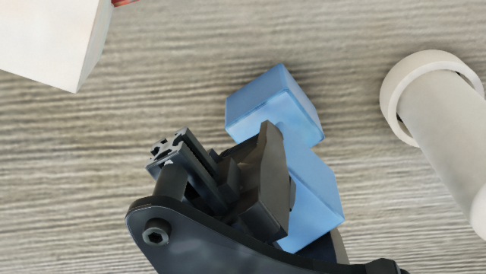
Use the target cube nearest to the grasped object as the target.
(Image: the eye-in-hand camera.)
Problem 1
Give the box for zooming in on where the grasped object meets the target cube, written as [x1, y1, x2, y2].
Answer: [140, 34, 380, 274]
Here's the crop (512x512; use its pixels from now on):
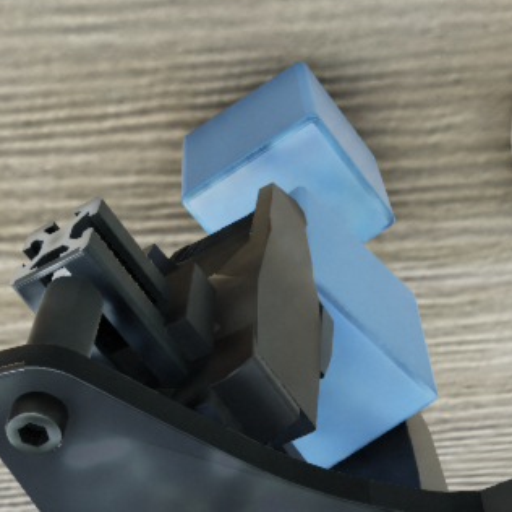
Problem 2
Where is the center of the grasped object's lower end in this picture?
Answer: (291, 290)
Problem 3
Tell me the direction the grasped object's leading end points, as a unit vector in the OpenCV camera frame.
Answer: [0.02, -0.51, 0.86]
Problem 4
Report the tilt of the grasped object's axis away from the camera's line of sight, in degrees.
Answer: 34 degrees
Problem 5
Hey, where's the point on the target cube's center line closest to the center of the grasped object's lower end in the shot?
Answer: (301, 288)
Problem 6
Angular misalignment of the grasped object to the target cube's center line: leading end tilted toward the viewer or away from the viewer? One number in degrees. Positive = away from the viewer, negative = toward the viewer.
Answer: -2
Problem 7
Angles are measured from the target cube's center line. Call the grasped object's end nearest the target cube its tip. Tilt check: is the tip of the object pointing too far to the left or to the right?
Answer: right
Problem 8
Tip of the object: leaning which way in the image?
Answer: Right
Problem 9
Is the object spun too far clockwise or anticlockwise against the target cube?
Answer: anticlockwise
